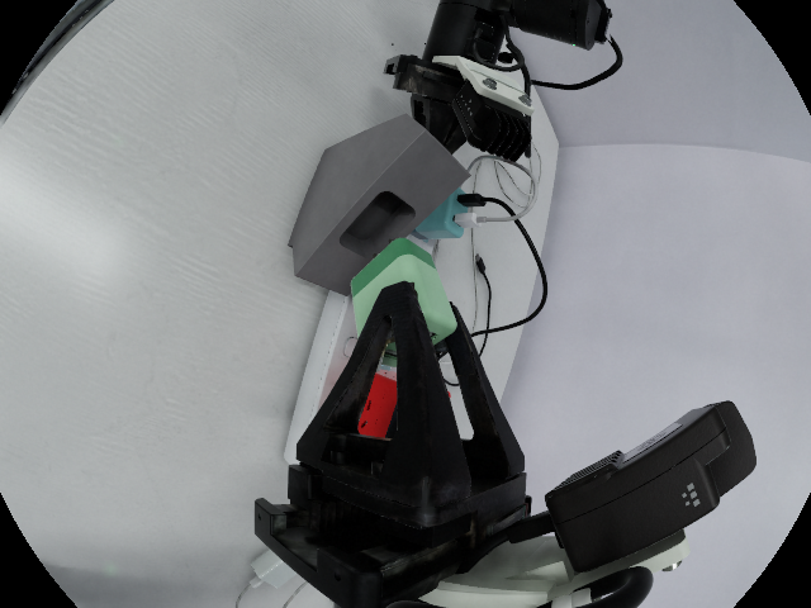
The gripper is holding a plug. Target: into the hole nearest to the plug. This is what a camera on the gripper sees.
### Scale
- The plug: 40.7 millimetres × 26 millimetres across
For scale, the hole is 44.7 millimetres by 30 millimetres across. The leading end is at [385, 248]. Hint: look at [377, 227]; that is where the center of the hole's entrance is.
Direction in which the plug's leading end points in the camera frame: [-0.21, -0.78, 0.60]
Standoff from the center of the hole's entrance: 20.7 mm
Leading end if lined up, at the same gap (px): [386, 248]
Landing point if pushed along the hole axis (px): [376, 227]
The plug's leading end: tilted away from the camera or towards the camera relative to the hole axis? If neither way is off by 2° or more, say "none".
none
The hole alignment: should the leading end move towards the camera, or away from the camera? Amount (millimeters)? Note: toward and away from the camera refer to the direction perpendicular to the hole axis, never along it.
Away, 0.2 mm
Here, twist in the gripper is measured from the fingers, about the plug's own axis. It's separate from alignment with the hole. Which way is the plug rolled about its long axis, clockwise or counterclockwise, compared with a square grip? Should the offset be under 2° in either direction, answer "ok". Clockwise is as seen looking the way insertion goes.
ok
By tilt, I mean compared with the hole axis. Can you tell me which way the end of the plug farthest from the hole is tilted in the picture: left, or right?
Left
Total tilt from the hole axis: 6°
